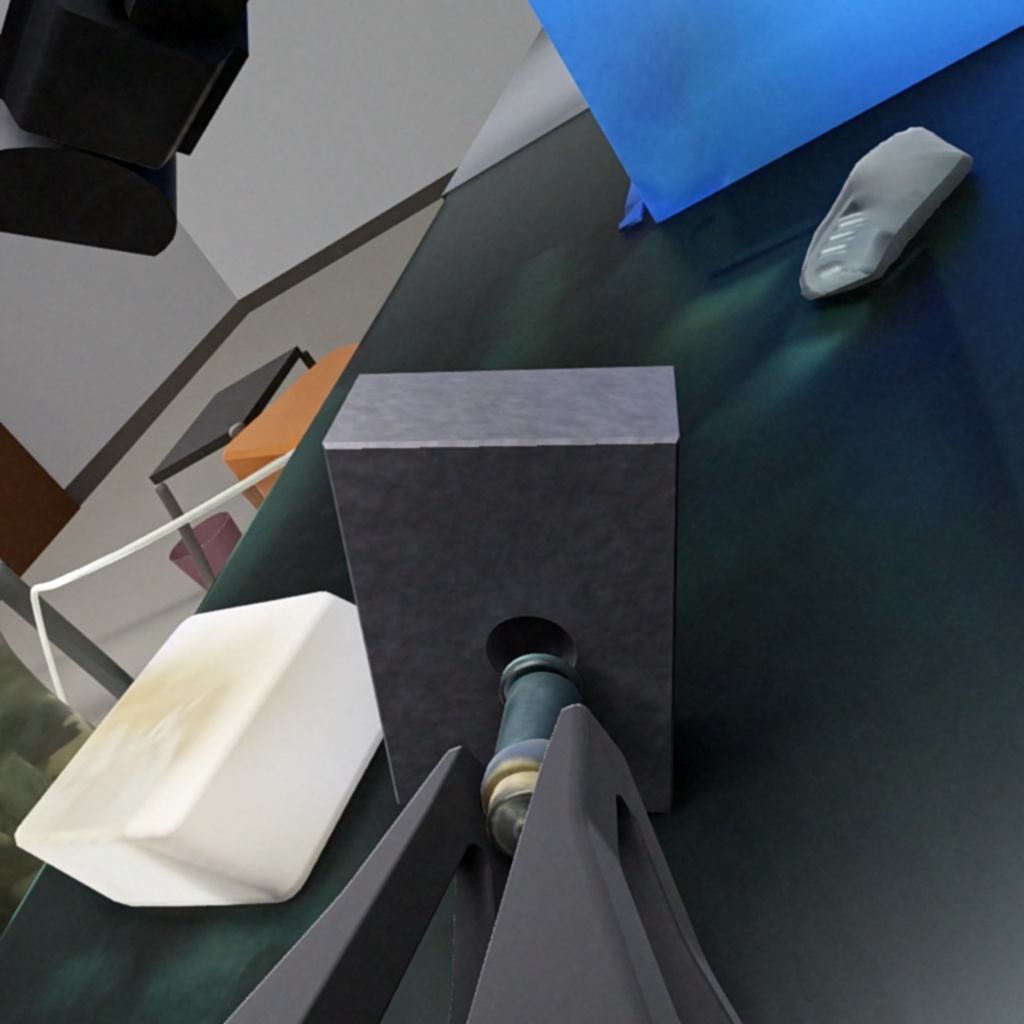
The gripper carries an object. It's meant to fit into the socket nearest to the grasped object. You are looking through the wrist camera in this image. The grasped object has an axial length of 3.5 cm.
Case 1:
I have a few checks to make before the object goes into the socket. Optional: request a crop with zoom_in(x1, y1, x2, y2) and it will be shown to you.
zoom_in(400, 480, 740, 820)
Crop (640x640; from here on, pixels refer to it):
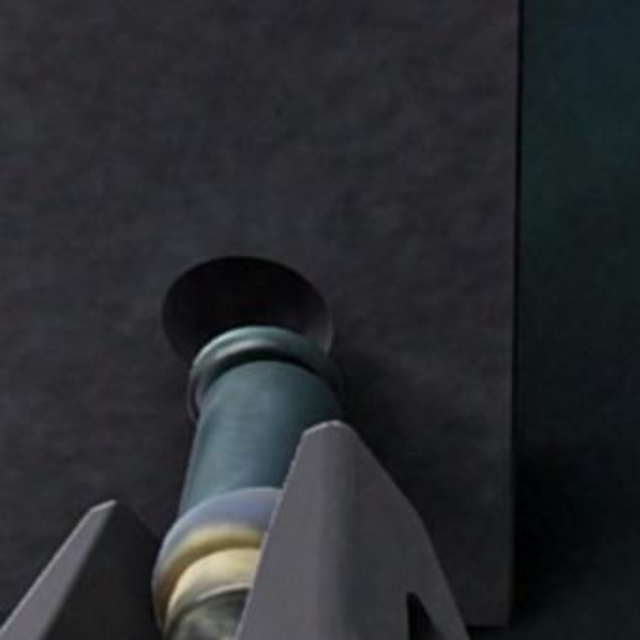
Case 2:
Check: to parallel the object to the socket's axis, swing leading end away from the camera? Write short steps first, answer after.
If it were straight, the object would be seen about 44° from end-on
It's seen about 39° from end-on
Its tail end leans 44 - 39 = 5° toward the camera, so its leading end points away from the camera
=> no
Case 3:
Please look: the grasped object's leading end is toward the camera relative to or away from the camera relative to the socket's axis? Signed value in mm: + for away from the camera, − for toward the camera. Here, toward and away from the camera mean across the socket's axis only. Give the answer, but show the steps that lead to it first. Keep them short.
Leading end at (266, 385), socket at (247, 323)
Gap along the axis ≈ 3.5 mm
Pushed straight in, it lands at (269, 360)
Its miss has a component of 33.7 px away from the camera
Scale that way ≈ 7.91 px/mm
Offset = 33.7 / 7.91 = 4.3 mm
=> +4.3
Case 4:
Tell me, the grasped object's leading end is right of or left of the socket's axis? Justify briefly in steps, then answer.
Leading end at (266, 385), socket at (247, 323)
Gap along the axis ≈ 3.5 mm
Pushed straight in, it lands at (269, 360)
Its miss has a component of 26.2 px right
Scale that way ≈ 10.58 px/mm
Offset = 26.2 / 10.58 = 2.5 mm
=> right
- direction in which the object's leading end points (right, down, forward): [0.10, -0.48, 0.87]
